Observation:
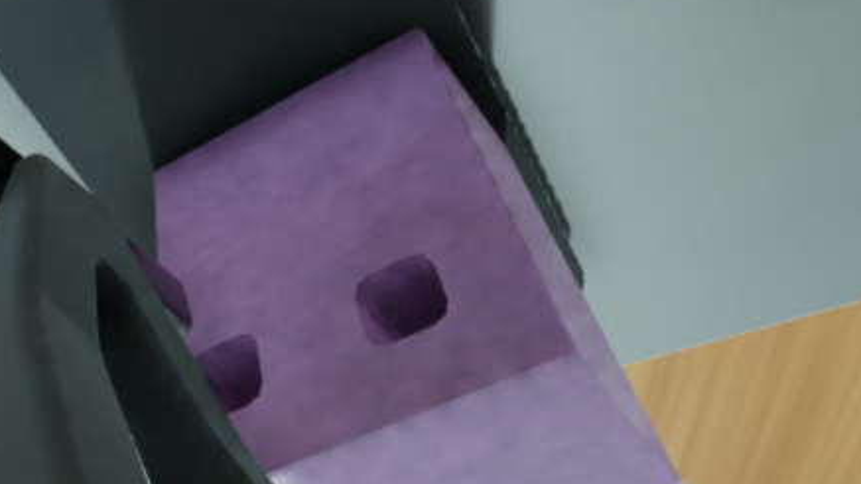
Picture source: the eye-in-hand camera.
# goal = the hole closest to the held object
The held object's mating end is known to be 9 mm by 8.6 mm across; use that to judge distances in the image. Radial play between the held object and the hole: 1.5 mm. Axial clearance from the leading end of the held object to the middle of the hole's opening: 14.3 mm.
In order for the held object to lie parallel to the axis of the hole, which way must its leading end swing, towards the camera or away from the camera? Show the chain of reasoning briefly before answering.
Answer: If it were straight, the held object would be seen about 52° from end-on
It's seen about 42° from end-on
Its tail end leans 52 - 42 = 10° towards the camera, so its leading end points away from the camera
Answer: towards

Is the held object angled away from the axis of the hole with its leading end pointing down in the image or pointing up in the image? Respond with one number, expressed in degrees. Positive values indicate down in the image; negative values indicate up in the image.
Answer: -5

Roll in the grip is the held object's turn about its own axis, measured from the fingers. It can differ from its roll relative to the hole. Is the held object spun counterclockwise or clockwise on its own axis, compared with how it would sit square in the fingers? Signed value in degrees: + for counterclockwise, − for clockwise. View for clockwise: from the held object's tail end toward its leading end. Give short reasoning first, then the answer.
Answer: Across its leading end, its midline runs from (140, 331) to (191, 303)
Square in the fingers, that would run from (140, 330) to (191, 303)
So it's rolled about 1° counterclockwise
Answer: +1

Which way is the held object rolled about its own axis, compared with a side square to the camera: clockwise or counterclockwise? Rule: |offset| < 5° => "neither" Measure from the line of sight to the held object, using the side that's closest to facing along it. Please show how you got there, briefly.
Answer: Across its leading end, its midline runs from (140, 331) to (191, 303)
Square to the camera, that would run from (147, 343) to (183, 291)
So it's rolled about 32° clockwise
Answer: clockwise
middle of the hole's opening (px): (224, 377)
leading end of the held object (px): (165, 317)
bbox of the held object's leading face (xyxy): [137, 282, 195, 353]
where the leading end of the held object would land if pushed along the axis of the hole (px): (224, 374)
